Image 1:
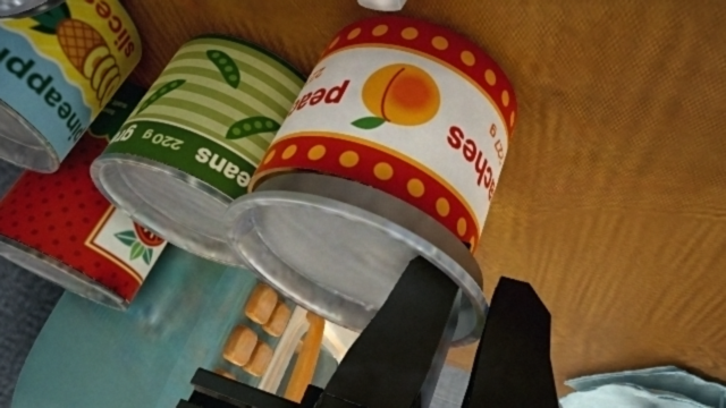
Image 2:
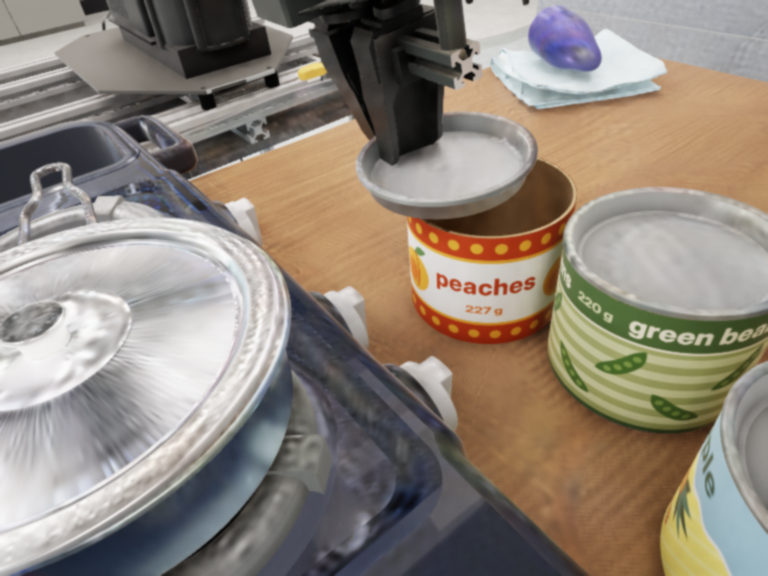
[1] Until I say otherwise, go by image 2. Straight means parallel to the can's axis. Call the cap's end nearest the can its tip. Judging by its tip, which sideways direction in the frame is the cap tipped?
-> Right

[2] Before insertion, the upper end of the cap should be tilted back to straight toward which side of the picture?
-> Right

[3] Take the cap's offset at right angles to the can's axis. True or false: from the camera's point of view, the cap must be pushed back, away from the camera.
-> True

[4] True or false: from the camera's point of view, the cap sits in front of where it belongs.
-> True

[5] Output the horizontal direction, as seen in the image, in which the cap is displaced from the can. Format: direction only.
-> left

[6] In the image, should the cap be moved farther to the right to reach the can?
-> Yes

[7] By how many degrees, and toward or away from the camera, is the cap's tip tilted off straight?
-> 1.6 degrees, away from the camera.
